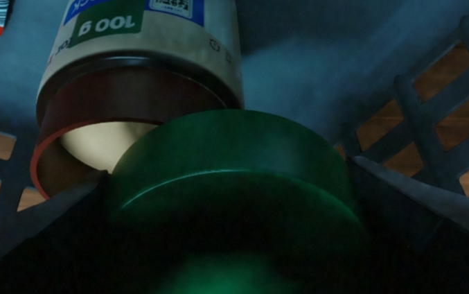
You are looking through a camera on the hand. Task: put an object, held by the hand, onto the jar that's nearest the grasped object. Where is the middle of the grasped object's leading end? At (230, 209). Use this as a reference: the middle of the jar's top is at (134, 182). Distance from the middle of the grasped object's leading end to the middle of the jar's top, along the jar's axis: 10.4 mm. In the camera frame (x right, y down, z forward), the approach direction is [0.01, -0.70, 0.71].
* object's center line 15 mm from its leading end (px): (231, 255)
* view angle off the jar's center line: 58 degrees
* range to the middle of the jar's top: 15.2 cm
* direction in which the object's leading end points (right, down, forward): [0.02, -0.52, 0.86]
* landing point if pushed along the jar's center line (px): (229, 177)
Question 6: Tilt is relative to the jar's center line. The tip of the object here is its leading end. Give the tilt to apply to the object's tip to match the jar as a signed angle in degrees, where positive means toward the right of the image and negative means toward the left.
-2°
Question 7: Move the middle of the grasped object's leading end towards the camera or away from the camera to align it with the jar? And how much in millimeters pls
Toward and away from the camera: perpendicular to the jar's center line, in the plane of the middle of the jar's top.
5 mm away
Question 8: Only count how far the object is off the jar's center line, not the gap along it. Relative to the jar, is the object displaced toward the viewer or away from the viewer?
Toward the viewer
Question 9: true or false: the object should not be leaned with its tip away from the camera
true
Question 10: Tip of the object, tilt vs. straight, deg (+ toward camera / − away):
-13°
